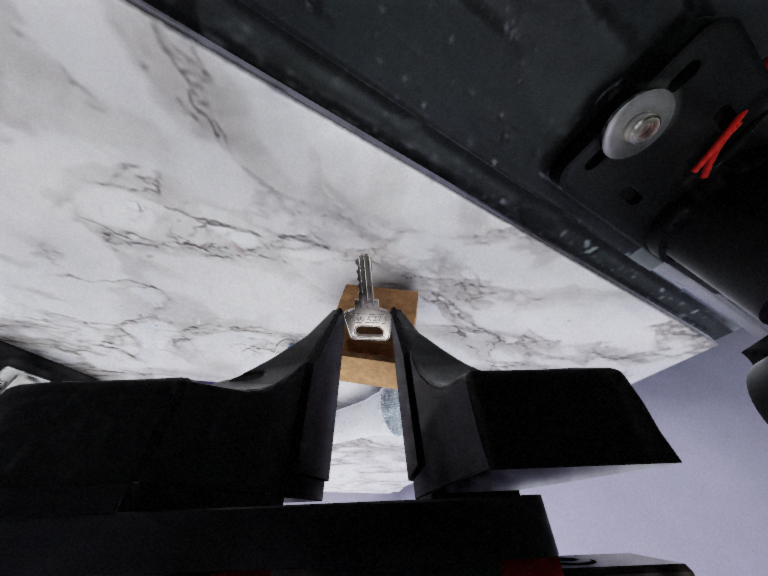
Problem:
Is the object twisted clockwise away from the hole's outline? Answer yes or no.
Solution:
No
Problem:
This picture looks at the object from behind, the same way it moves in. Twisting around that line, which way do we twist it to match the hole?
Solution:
Clockwise.
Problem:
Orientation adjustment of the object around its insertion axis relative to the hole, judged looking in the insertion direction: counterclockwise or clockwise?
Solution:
clockwise
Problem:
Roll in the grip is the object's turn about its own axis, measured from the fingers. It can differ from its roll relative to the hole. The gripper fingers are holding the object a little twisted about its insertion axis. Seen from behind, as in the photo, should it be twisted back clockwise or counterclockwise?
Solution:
Counterclockwise
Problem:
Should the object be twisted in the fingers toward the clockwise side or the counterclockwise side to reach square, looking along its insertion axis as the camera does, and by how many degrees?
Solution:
the counterclockwise side, 7 degrees
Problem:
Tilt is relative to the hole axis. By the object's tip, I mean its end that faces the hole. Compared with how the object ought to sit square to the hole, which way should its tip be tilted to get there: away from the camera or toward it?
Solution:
Away from the camera
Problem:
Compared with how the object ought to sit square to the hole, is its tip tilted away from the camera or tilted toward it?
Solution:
Toward it
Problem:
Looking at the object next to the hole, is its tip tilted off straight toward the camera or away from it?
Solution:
Its tip is tilted off toward the camera.
